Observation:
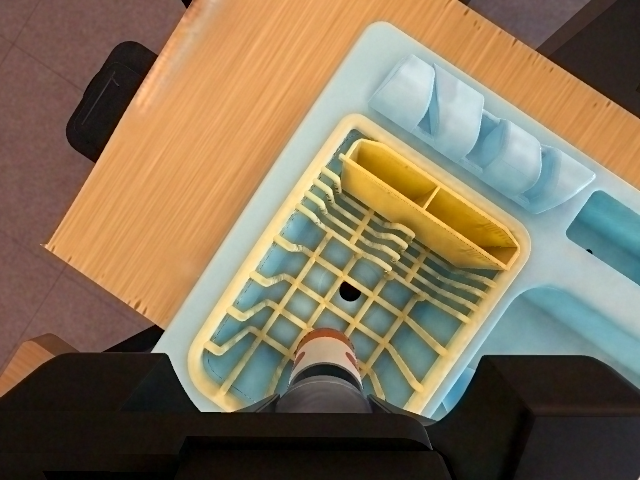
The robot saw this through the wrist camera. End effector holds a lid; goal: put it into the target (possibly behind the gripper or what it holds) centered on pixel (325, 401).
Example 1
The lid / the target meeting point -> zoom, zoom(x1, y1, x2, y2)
zoom(230, 280, 430, 480)
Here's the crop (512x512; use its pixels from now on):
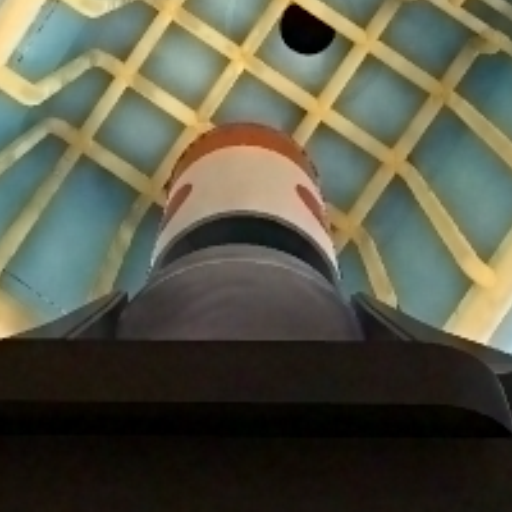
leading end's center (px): [238, 338]
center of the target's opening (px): [243, 310]
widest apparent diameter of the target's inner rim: 194 px
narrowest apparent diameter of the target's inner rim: 187 px
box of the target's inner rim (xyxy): [147, 215, 340, 405]
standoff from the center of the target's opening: 23.1 mm
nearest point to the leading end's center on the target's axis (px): [242, 385]
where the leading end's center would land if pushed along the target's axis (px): [240, 270]
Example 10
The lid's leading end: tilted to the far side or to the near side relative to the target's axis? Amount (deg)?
near side, 12°
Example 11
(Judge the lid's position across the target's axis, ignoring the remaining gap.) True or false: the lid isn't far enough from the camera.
True
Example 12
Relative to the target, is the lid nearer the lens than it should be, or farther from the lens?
Nearer
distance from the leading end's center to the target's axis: 8.8 mm
